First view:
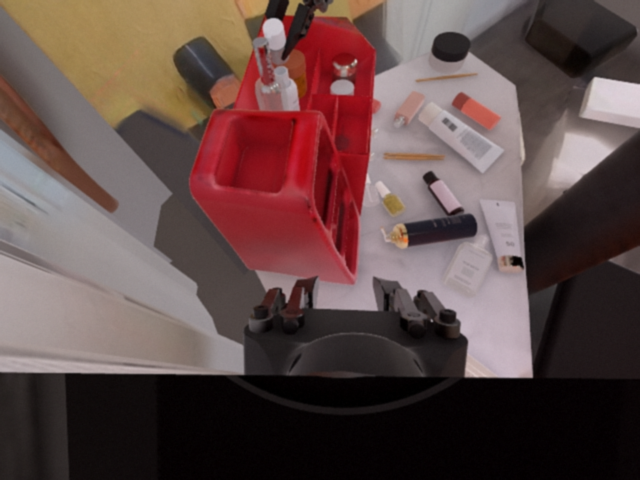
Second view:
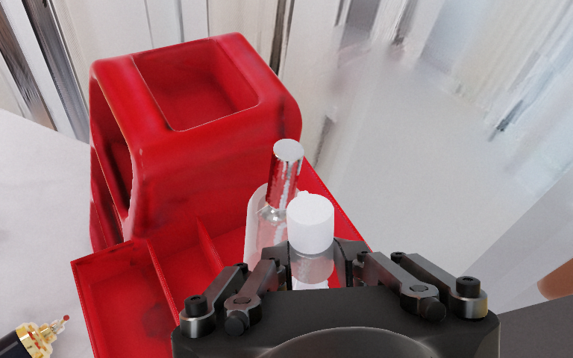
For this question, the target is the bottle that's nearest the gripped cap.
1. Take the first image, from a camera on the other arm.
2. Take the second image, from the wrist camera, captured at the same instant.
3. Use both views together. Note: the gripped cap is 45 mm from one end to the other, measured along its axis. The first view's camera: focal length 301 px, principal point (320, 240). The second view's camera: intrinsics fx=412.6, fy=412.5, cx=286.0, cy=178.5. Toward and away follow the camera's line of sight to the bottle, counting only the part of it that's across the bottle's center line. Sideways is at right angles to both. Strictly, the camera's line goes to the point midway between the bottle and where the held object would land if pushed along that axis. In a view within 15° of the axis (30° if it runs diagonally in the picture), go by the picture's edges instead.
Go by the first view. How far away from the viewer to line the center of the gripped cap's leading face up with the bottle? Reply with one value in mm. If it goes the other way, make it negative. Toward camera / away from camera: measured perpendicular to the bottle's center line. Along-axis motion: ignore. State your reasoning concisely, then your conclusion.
The first view: lower end at (279, 56), bottle at (280, 70)
The second view: lower end at (311, 266), bottle at (312, 284)
Let g be the gap along the axis, d the offset away from the first view's camera, and s the offset to the right in the first view
s ≈ 2.3 mm
In the first view it looks 15.7 mm out along the axis: 0.83 g + 0.56 d = 15.7
In the second view it looks -3.9 mm across the axis (right is positive): 0.92 d - 0.39 s = -3.9
Solving: g = 21.1 mm, d = -3.3 mm
So: 3.3
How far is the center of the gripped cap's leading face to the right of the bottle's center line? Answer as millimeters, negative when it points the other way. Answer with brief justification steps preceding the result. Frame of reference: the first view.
Lower end at (279, 56), bottle at (280, 70)
Gap along the axis ≈ 21.2 mm
Pushed straight on, it lands at (282, 72)
Its miss has a component of 1.7 px to the right
Scale that way ≈ 0.75 px/mm
Offset = 1.7 / 0.75 = 2.3 mm
So: 2.3
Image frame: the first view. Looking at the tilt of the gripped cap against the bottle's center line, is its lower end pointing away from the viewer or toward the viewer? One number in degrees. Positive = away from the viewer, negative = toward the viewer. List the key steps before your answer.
If it were straight, the gripped cap would be seen about 58° from end-on
It's seen about 41° from end-on
Its top leans 58 - 41 = 17° toward the viewer, so its lower end points away from the viewer
So: 17
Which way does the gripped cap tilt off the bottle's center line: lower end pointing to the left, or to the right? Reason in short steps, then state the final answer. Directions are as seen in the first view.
Lower end at (279, 56)
30 mm back along its center line: (275, 37)
If it were straight, that would be at (275, 31)
The difference has a component of 1.2 px to the left
At about 0.85 px/mm, that's 1.2 / 0.85 = 1.4 mm
Its top leans asin(1.4 / 30) = 3° that way, so its lower end points to the right
So: Right
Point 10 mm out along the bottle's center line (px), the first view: (279, 63)
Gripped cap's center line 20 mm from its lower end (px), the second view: (310, 242)
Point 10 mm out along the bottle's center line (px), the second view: (315, 277)
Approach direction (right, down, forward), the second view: [-0.12, 0.62, 0.78]
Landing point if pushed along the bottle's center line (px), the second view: (305, 282)
